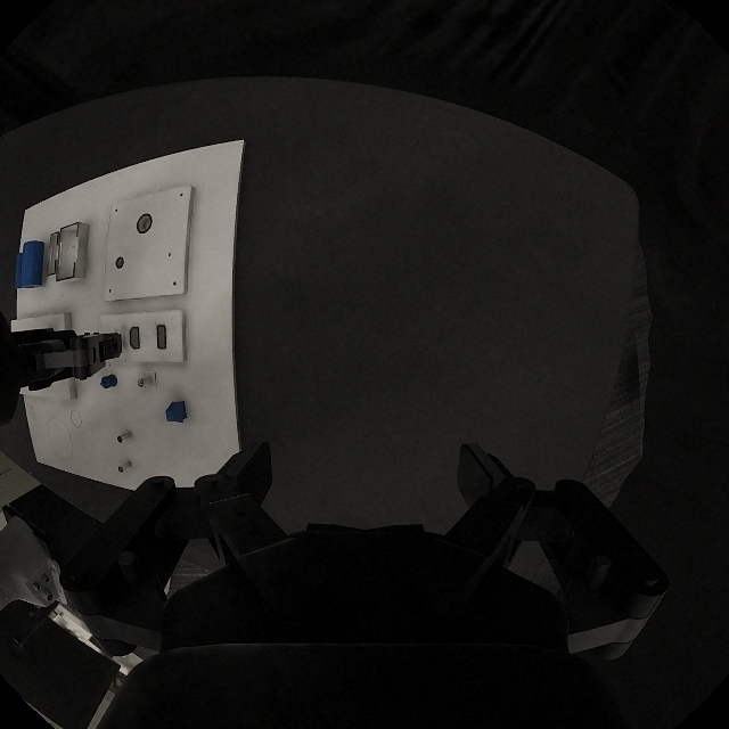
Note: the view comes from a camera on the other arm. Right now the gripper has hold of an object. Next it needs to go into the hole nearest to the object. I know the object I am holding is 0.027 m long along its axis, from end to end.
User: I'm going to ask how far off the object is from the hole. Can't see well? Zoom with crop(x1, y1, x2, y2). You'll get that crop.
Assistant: crop(80, 280, 200, 400)
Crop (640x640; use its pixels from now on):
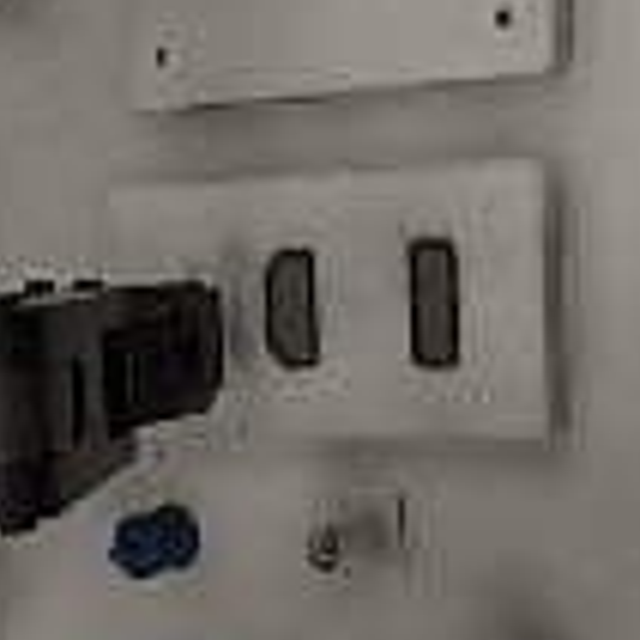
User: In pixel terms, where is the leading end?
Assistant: [207, 337]
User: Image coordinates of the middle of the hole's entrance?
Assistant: [290, 308]
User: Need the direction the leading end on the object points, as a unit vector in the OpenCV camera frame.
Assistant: [0.00, -0.16, 0.99]
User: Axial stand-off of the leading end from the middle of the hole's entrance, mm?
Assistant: 31 mm
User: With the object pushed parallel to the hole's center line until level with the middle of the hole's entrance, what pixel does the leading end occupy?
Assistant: [309, 323]
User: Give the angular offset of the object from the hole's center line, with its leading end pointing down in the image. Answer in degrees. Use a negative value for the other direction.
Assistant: -1
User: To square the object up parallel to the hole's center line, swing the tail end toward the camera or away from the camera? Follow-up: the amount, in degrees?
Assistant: 0°
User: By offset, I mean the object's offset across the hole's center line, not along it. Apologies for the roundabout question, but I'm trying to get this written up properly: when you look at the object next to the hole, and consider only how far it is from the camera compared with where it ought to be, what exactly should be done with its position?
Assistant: Move it farther from the camera
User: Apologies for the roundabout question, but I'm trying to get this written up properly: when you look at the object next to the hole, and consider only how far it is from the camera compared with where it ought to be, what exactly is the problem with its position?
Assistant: It's too close to the camera
